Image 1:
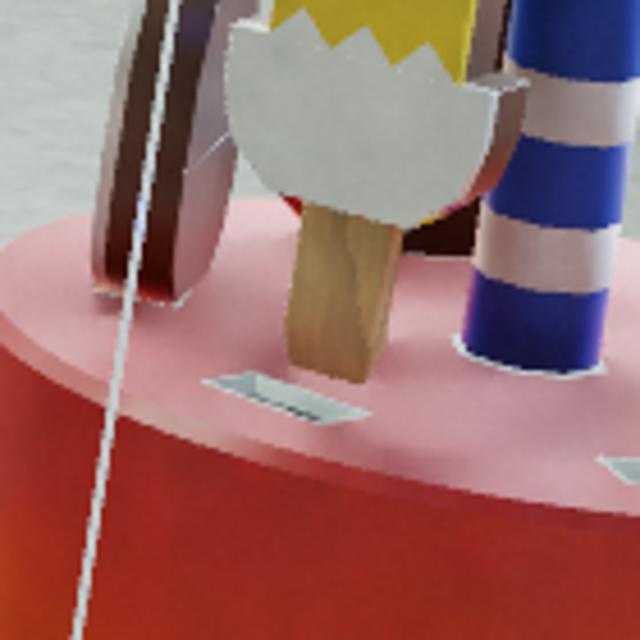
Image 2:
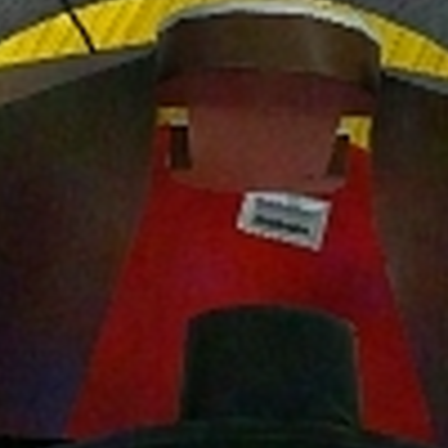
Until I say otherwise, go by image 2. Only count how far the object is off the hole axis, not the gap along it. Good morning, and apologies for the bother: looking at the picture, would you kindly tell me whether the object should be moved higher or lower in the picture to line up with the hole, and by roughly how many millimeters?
Lower, by 3.7 mm
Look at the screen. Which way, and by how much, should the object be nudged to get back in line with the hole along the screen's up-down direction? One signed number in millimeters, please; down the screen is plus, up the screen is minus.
+3.7 mm
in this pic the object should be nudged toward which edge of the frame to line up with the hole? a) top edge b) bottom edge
b
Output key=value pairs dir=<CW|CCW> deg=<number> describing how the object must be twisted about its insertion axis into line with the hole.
dir=CW deg=12
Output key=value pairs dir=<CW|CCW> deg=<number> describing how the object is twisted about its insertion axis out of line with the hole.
dir=CCW deg=12
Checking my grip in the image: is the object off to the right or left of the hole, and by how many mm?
Left, 4.9 mm
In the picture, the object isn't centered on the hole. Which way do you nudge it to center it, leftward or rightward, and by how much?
Rightward, 4.9 mm
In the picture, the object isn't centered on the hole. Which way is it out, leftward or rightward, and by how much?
Leftward, 4.9 mm
